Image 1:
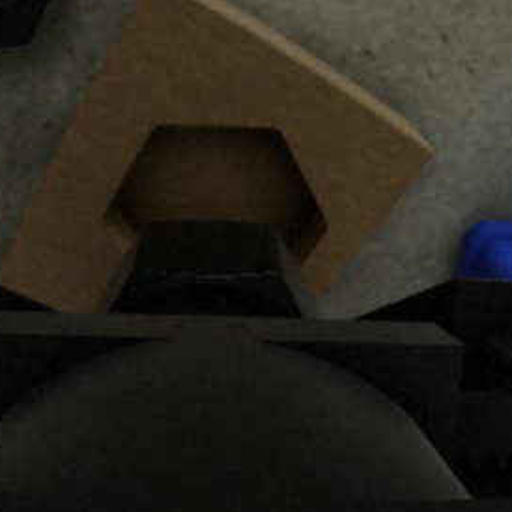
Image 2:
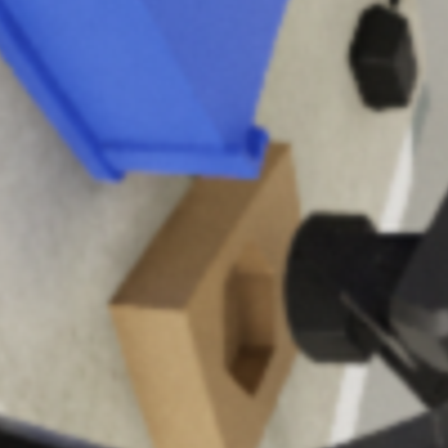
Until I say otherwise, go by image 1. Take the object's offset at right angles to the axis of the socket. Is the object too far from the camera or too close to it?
Too far from the camera, by 15.5 mm.
